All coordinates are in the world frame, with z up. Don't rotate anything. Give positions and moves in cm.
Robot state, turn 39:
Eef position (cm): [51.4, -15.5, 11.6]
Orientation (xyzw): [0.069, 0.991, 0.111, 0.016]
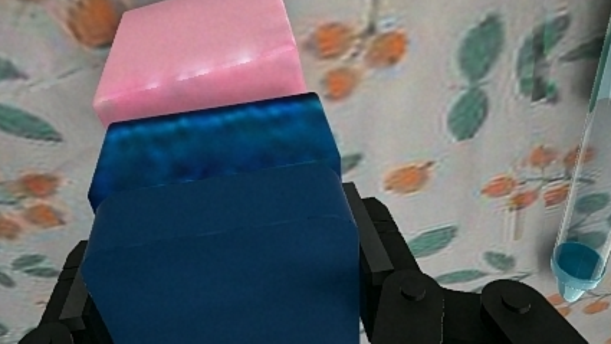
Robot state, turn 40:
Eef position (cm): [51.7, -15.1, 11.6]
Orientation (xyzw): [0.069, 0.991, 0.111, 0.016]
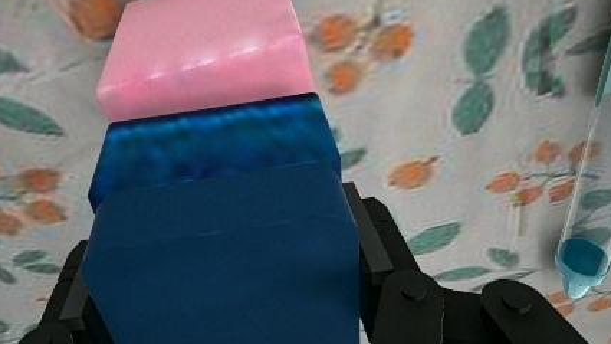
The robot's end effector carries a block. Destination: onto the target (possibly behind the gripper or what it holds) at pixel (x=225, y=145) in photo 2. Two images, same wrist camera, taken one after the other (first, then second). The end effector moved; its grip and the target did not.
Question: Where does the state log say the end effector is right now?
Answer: [51.7, -15.1, 11.6]
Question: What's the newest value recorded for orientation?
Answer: [0.069, 0.991, 0.111, 0.016]
